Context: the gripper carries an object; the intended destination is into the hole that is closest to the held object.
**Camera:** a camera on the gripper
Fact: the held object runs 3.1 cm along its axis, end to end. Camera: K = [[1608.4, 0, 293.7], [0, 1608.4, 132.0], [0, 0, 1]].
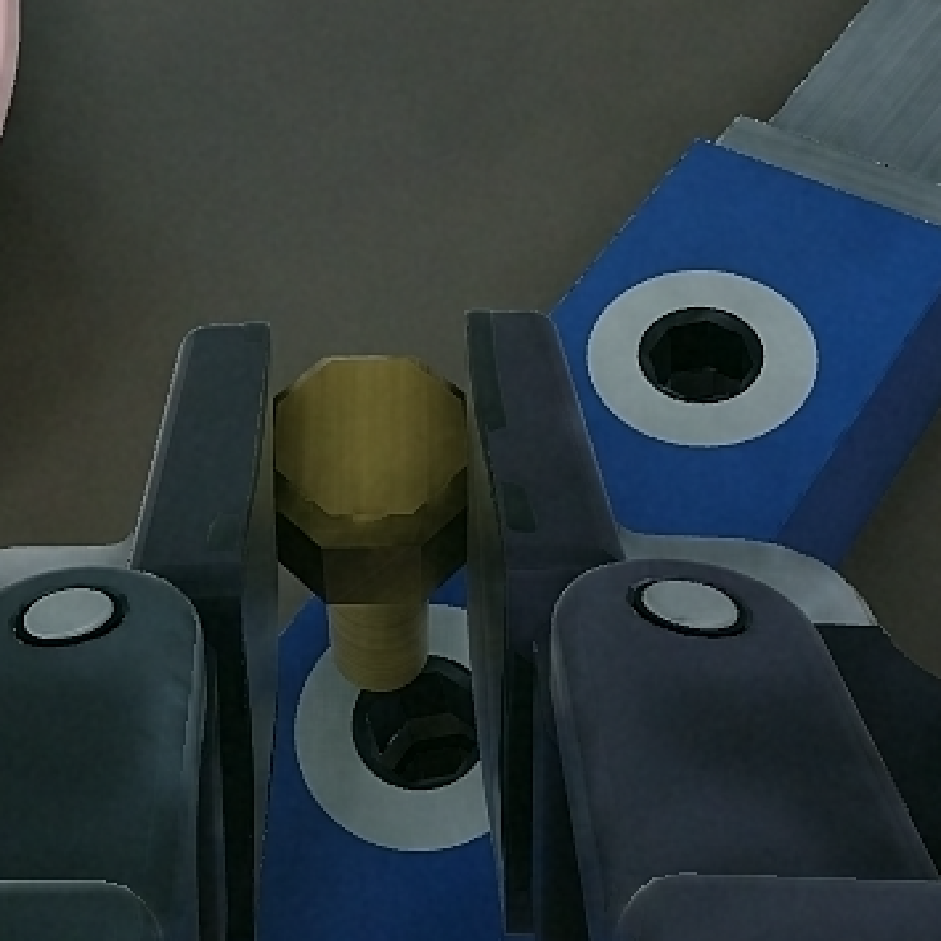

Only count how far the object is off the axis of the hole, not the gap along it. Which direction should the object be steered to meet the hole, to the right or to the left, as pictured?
It should be steered to the right.

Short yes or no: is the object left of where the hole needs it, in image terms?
Yes

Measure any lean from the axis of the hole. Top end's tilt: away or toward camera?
toward

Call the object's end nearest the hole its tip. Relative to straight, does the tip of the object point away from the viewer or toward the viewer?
away

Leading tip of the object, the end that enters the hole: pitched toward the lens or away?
Away

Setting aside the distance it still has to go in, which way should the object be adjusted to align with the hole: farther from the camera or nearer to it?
Nearer

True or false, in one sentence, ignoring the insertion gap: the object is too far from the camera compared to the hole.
True, it is too far from the camera.

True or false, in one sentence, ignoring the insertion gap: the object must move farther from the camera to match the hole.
False, it must not move farther from the camera.

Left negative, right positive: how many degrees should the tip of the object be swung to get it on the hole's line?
7°

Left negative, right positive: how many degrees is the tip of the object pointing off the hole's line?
-7°
